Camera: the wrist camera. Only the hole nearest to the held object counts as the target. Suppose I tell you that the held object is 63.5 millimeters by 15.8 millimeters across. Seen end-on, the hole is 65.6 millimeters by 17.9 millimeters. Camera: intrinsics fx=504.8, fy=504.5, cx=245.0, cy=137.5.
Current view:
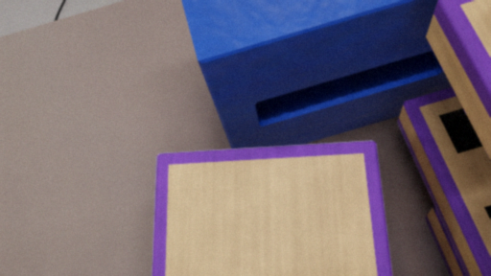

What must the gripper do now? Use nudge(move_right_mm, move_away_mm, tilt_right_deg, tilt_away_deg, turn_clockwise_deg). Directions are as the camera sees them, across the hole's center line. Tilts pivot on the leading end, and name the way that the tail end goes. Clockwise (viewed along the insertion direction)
nudge(32.5, 14.0, 14, -2, 0)
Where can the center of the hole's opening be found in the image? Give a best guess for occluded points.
[352, 87]
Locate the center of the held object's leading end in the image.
[265, 154]
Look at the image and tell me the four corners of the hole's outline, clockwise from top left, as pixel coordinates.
[254, 103], [453, 44], [440, 73], [260, 127]
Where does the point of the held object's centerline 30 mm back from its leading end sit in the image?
[269, 255]
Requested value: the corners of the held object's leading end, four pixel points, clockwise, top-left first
[155, 152], [376, 138], [369, 156], [168, 167]
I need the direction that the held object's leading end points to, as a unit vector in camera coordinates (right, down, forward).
[-0.03, -0.94, 0.35]
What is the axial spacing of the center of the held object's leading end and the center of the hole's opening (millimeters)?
18.0 mm
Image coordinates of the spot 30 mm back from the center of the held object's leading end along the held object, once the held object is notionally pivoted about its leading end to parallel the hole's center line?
[295, 250]
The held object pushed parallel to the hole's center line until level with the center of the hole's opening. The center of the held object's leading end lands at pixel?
[250, 104]
